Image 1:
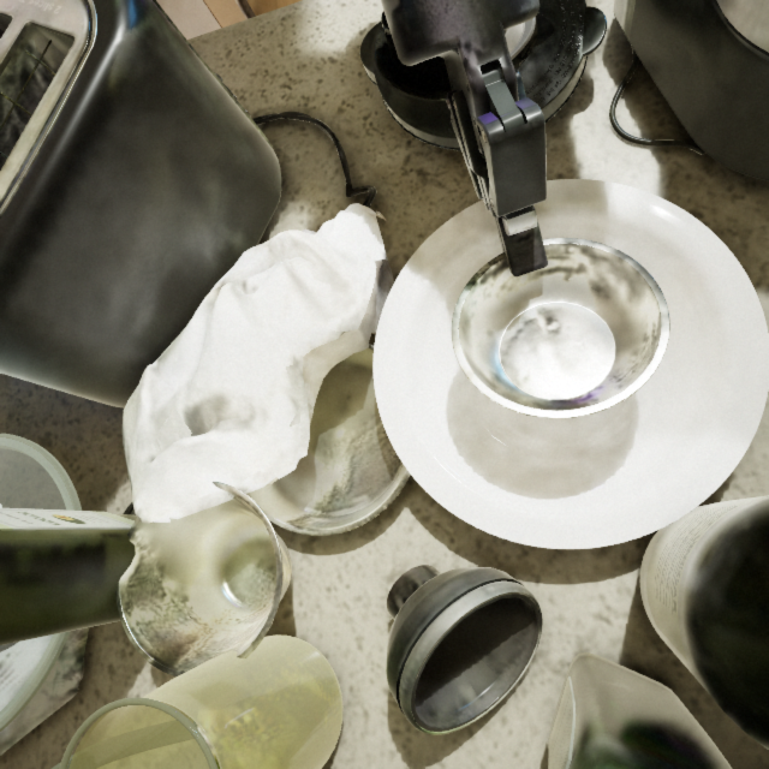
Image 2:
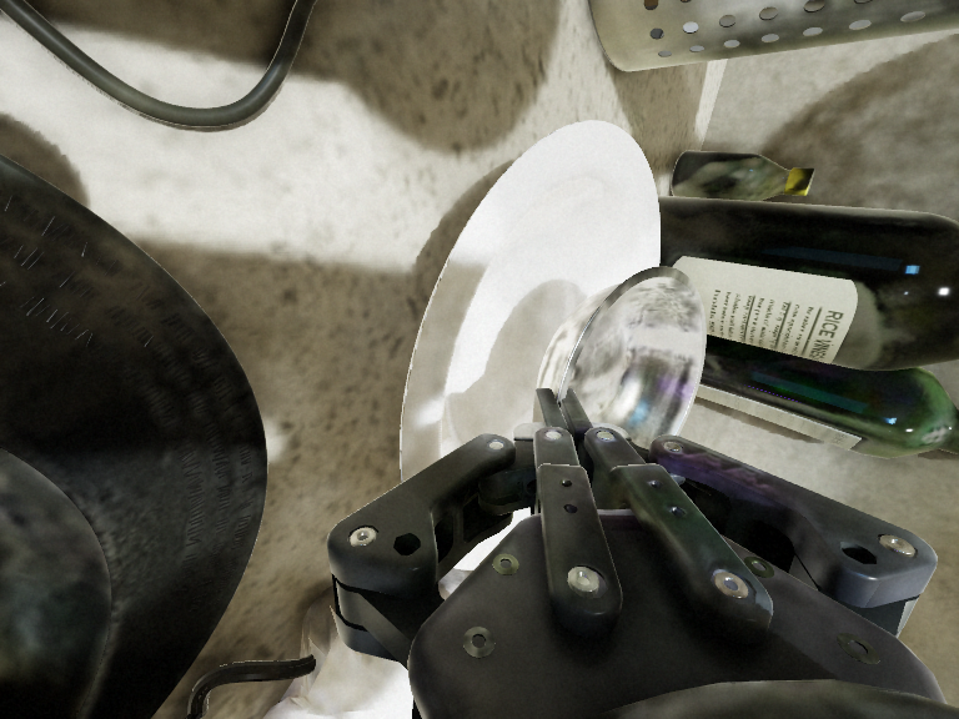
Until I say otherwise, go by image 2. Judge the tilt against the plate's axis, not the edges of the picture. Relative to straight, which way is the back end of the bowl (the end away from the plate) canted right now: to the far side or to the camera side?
Camera side
